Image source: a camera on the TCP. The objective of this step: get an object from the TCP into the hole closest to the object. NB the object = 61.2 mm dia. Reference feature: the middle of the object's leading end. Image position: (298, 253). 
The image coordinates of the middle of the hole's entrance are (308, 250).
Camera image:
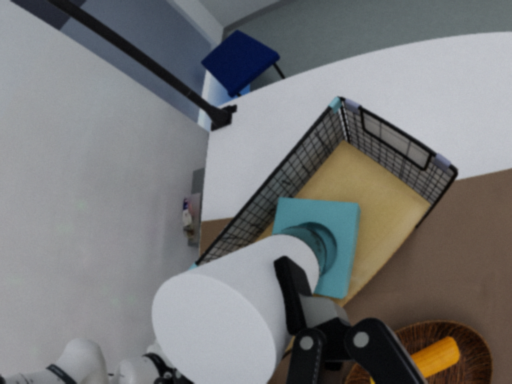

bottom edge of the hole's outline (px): (303, 278)
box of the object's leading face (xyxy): [271, 225, 327, 280]
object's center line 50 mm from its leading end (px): (287, 265)
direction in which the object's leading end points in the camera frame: [0.36, 0.05, 0.93]

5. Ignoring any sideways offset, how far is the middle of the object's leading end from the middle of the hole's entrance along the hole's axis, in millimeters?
Hard to tell from this far: about 0 to 15 mm. A closer look would help.
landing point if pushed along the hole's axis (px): (302, 254)

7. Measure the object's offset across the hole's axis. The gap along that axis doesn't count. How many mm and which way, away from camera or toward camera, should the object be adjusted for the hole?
7 mm toward the camera.

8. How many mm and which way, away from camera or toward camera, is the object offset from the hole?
7 mm away from the camera.

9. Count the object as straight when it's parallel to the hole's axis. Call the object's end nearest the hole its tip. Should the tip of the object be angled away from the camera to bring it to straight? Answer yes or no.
no

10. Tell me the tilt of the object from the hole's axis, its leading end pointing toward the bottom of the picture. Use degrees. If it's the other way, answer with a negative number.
-12.9
